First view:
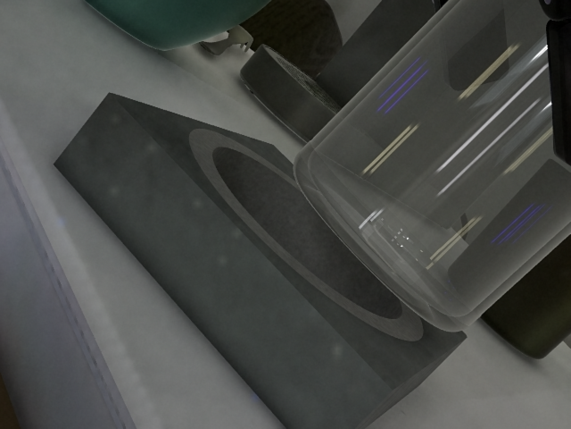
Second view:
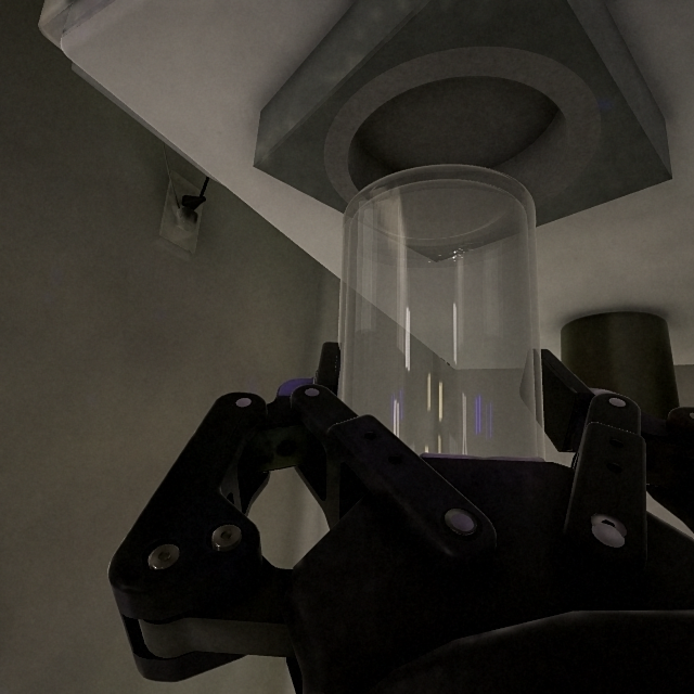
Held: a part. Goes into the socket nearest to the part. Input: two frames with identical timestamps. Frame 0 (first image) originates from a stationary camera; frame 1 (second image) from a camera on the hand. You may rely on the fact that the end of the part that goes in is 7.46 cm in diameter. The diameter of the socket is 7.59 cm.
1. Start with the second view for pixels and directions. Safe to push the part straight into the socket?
Not yet. Tilt the part's back end 5° nearer to the camera, pivoting on its leading end. Move the part 6.1 mm to the right and 18.3 mm nearer to the camera. Then push it straight in.
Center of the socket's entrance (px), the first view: (309, 229)
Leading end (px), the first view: (368, 251)
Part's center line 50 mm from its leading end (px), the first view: (486, 137)
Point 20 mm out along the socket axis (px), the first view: (352, 181)
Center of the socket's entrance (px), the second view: (451, 167)
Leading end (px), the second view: (434, 210)
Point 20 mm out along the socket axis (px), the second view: (450, 216)
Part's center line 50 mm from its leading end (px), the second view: (434, 331)
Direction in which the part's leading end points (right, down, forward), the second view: [0.03, -0.99, 0.14]
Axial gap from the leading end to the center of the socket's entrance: 5.9 mm
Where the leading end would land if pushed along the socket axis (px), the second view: (434, 197)
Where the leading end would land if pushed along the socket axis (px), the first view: (355, 265)
